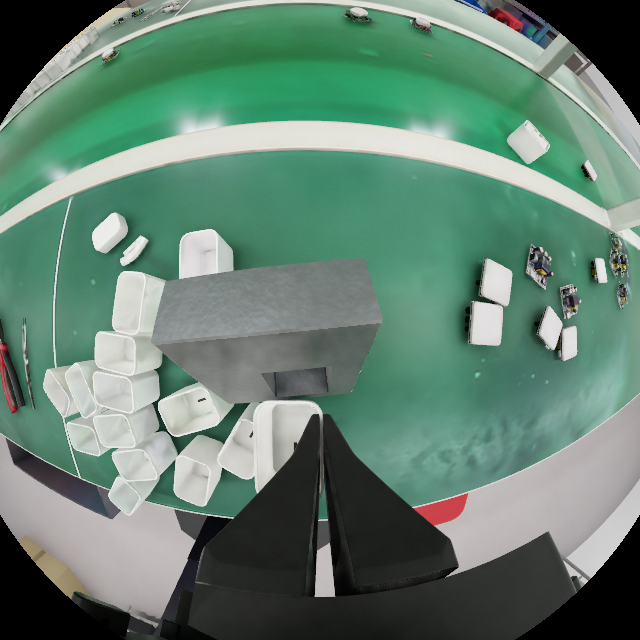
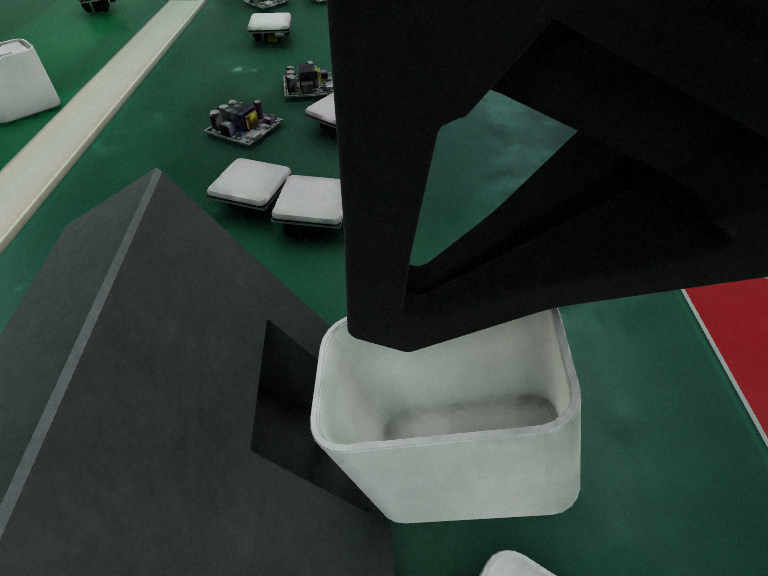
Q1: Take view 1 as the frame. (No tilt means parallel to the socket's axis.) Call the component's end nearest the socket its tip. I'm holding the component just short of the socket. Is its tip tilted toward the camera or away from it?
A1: Toward the camera.

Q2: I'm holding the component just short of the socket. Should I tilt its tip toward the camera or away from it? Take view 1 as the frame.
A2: Away from the camera.

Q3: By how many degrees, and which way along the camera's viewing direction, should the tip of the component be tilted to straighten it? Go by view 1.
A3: 13° away from the camera

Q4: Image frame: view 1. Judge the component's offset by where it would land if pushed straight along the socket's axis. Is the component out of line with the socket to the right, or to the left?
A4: left

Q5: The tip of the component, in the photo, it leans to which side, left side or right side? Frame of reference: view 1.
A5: right

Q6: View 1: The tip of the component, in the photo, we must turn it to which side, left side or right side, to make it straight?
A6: left
